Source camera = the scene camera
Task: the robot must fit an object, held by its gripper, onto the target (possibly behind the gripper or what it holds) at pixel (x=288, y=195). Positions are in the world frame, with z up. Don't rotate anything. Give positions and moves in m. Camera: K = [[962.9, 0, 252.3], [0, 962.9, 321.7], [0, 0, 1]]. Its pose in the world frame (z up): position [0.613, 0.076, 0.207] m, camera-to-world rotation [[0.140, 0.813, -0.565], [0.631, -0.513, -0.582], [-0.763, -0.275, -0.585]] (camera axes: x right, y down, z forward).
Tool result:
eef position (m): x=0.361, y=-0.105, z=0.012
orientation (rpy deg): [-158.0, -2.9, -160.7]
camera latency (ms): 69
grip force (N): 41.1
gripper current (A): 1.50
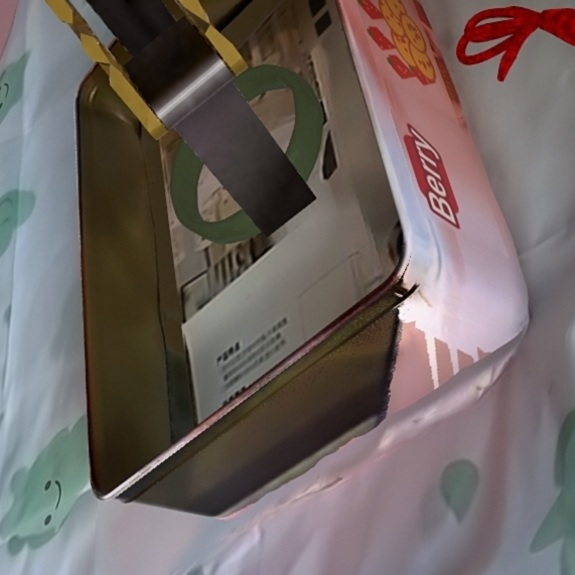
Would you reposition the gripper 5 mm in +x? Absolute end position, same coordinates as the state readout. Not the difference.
x=0.366, y=-0.105, z=0.012
